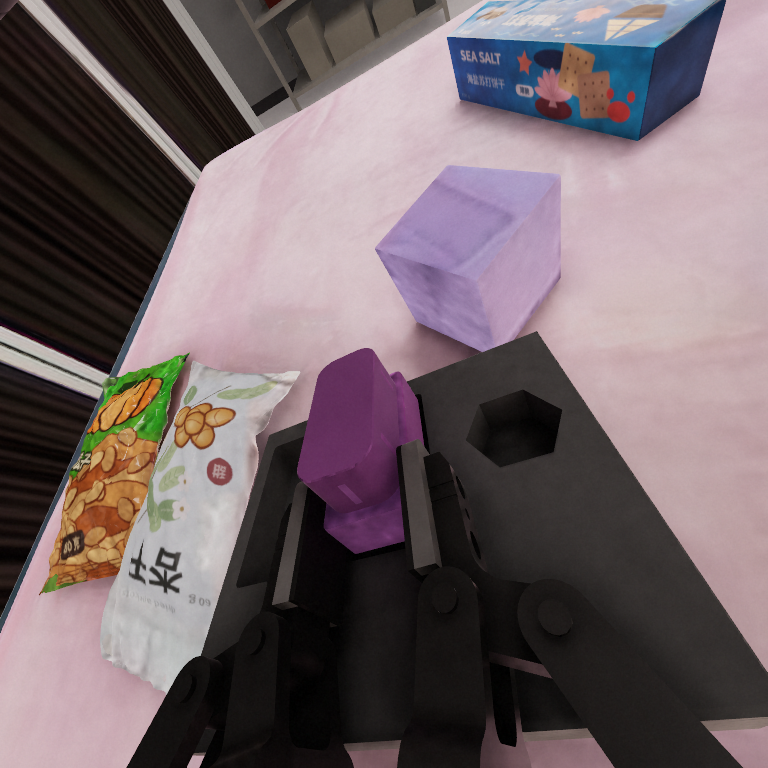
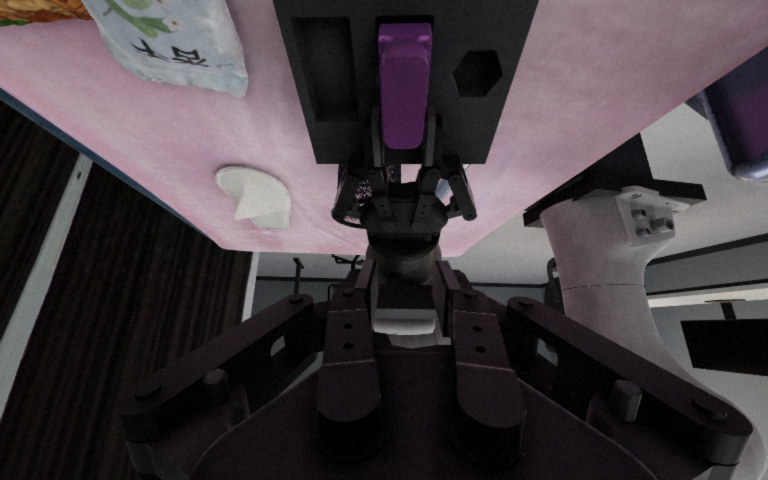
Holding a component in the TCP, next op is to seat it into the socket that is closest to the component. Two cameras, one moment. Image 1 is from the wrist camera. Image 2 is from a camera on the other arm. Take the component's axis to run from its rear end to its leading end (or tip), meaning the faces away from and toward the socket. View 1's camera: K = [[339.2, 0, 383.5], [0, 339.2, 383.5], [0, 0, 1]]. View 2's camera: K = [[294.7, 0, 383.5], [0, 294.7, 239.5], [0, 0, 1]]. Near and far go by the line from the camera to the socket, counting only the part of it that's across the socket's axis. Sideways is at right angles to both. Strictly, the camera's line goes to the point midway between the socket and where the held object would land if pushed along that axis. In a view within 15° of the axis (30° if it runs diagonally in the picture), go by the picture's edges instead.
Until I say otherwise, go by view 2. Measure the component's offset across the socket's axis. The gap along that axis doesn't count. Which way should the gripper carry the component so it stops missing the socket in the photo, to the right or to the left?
It should carry it to the left.
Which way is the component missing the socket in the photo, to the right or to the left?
It's missing it to the right.
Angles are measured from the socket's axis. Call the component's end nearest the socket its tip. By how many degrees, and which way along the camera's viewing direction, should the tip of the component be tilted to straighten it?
2° toward the camera
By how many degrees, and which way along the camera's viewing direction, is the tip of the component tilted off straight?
2° away from the camera
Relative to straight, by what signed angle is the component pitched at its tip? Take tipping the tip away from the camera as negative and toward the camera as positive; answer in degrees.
-2°
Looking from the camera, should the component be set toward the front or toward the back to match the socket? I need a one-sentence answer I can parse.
It should be set toward the front.
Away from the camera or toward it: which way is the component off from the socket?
away
